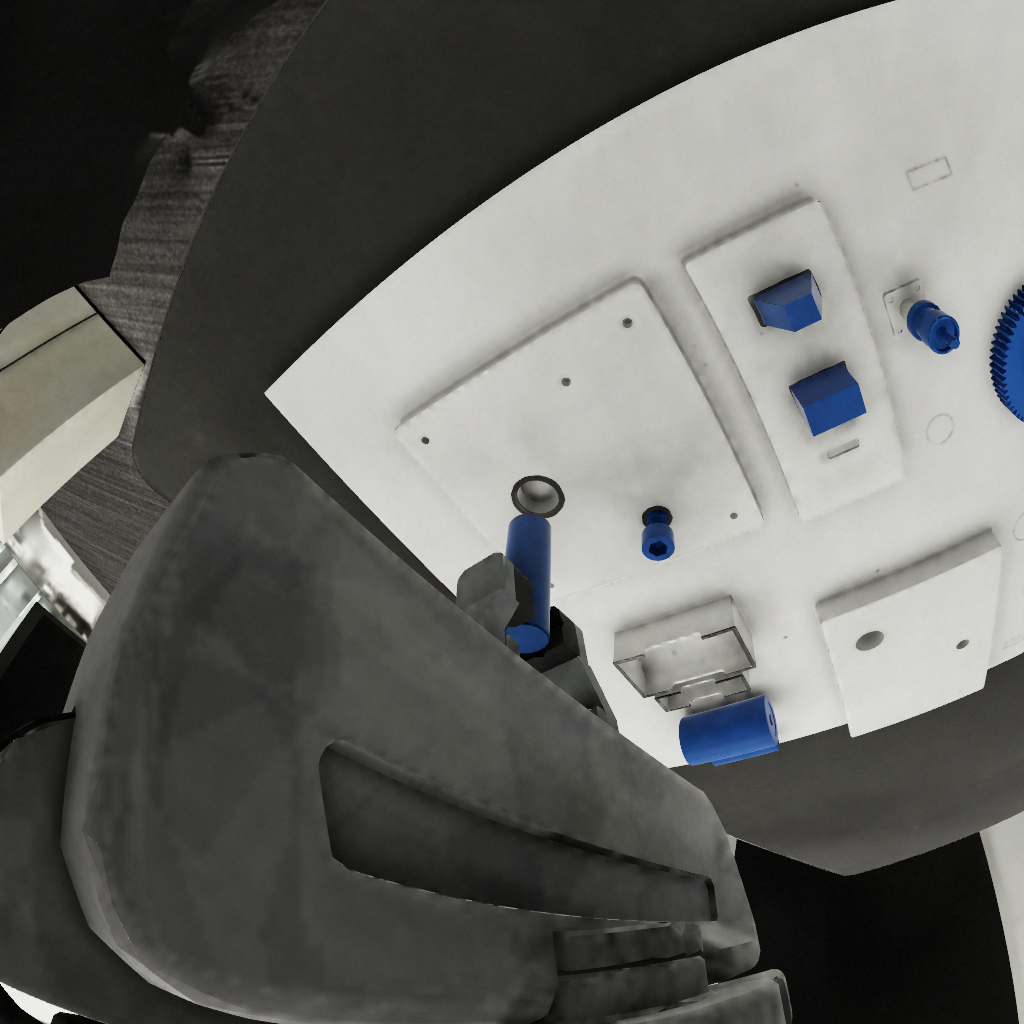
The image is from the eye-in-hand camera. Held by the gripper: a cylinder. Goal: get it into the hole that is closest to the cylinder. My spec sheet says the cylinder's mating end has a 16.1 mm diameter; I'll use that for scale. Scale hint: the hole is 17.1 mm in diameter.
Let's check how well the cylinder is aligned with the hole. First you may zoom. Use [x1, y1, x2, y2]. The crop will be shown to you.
[420, 410, 640, 630]
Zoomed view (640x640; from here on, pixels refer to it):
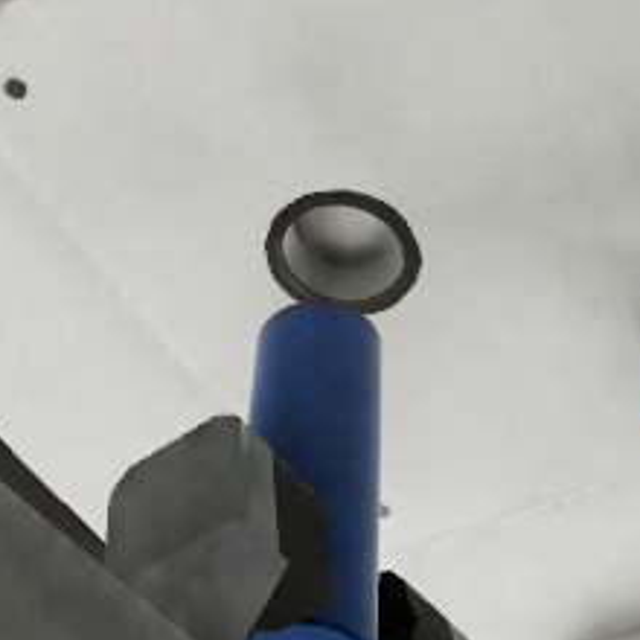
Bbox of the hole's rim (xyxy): [282, 205, 403, 304]
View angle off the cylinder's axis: 42°
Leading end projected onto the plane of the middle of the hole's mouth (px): [343, 245]
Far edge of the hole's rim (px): [331, 302]
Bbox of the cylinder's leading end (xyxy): [256, 297, 382, 391]
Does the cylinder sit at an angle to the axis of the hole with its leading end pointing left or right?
Left
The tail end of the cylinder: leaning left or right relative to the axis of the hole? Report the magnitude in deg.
Right, 7°
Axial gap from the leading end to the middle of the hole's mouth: 22 mm
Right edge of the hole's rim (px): [402, 270]
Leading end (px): [319, 346]
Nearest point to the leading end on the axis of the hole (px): [318, 356]
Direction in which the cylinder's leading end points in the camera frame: [0.06, -0.64, 0.77]
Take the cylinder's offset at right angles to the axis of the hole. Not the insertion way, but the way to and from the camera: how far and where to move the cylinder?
2 mm farther from the camera
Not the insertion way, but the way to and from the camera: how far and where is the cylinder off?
2 mm too close to the camera
